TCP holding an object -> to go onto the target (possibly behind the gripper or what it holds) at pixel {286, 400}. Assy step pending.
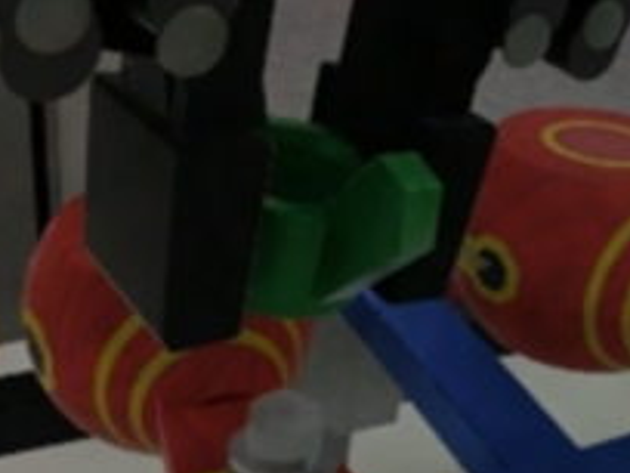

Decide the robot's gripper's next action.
Tilt the object's upper end 8° left and 5° farther from the camera, pivoting on its lower end. Shift the object 2 mm right and 7 mm closer to the camera. Then guide it straight on.

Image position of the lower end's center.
(269, 262)

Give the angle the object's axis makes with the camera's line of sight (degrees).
56°

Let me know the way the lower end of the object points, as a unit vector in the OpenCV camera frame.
[-0.23, 0.70, 0.68]

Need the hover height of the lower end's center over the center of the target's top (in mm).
11 mm

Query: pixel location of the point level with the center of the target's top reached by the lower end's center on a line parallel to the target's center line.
(263, 356)

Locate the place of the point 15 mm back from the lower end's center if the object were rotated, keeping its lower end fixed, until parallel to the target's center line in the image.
(278, 112)

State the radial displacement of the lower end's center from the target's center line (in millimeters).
8 mm
